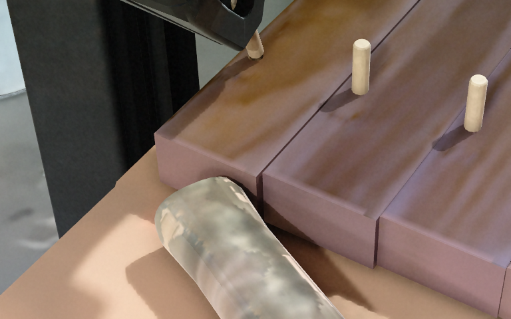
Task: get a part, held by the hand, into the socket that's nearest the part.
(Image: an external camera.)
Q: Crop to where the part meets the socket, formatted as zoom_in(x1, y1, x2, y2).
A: zoom_in(220, 0, 320, 100)
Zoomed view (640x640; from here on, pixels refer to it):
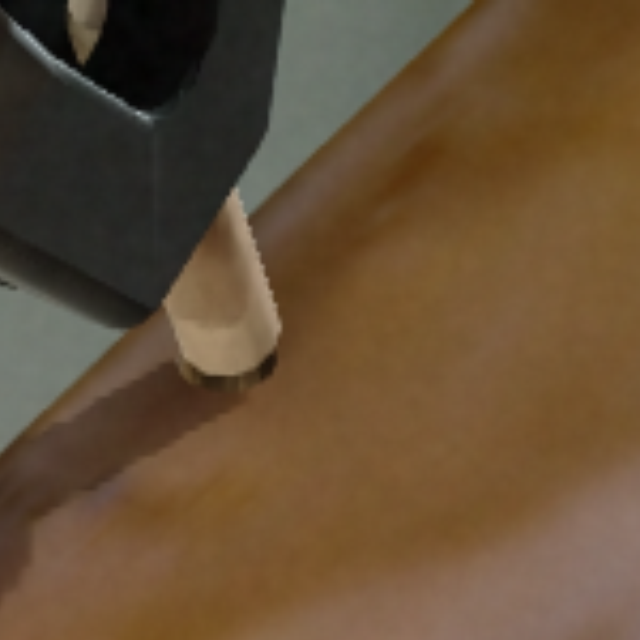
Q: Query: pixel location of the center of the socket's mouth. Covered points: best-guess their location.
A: [227, 360]
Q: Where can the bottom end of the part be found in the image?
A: [232, 340]
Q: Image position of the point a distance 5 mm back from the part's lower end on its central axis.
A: [213, 286]
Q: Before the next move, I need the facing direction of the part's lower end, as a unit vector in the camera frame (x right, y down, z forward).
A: [0.20, 0.50, 0.84]
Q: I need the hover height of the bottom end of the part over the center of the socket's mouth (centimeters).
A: 0.17
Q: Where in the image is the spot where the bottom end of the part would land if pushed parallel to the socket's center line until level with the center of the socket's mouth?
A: [233, 364]
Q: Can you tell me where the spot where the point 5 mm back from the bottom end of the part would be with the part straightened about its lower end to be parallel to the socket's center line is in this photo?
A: [229, 266]
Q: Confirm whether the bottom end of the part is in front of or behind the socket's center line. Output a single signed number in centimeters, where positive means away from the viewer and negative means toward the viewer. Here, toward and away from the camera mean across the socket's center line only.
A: -0.04
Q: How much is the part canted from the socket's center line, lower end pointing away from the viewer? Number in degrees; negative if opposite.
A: 16
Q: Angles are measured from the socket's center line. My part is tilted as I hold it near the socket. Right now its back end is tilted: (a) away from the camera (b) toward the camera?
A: b
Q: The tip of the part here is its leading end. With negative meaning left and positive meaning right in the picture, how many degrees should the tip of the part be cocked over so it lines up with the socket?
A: -10°
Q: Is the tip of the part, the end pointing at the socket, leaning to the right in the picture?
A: Yes
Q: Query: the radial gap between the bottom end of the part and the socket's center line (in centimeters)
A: 0.05
